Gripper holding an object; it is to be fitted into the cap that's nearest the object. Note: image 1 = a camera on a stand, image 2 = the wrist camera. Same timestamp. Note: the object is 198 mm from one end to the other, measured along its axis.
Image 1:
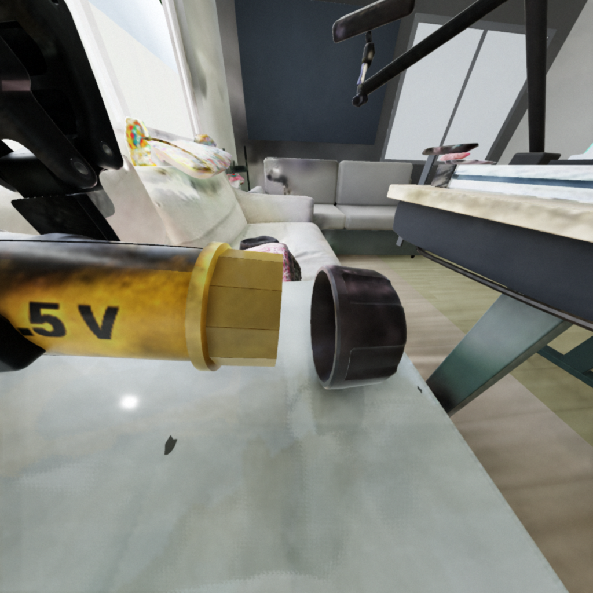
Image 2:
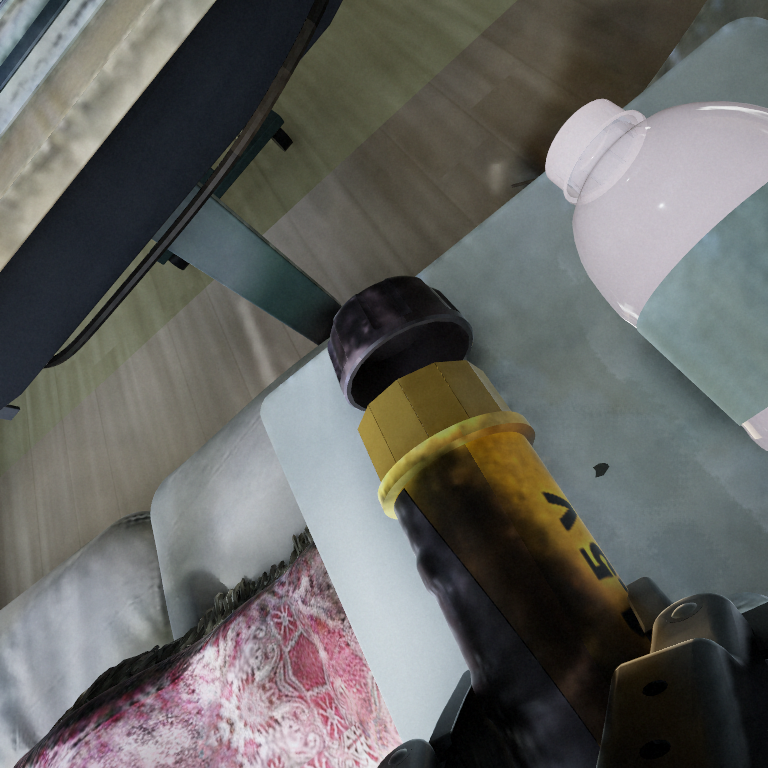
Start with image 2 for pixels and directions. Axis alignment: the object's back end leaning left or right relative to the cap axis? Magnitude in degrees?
left, 1°
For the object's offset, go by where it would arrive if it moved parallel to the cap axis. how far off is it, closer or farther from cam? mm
closer, 5.6 mm
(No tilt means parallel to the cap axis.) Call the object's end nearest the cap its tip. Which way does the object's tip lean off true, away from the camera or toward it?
Away
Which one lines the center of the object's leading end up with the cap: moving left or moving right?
right
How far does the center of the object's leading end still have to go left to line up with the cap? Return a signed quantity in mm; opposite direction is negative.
-3.7
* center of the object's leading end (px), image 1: (278, 309)
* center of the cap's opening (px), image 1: (319, 323)
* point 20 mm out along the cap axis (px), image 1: (274, 323)
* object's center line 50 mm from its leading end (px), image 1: (150, 301)
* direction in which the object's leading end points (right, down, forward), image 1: [0.99, 0.07, 0.13]
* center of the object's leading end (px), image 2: (422, 409)
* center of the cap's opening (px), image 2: (411, 369)
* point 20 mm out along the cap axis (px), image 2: (438, 413)
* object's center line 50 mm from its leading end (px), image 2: (504, 552)
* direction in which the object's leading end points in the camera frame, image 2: [-0.39, -0.73, 0.56]
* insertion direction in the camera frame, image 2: [-0.42, -0.76, 0.50]
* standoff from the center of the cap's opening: 18.3 mm
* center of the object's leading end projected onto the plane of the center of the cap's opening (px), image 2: (398, 368)
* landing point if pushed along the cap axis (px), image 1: (320, 309)
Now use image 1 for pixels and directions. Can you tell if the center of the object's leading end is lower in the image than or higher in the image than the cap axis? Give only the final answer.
higher
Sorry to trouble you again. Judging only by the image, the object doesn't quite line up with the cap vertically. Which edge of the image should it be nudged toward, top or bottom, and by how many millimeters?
Bottom, 6.4 mm
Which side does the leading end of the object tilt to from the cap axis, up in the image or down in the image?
down
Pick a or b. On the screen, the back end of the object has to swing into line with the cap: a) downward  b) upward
a
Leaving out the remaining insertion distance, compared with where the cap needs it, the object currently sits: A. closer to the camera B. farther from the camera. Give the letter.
A
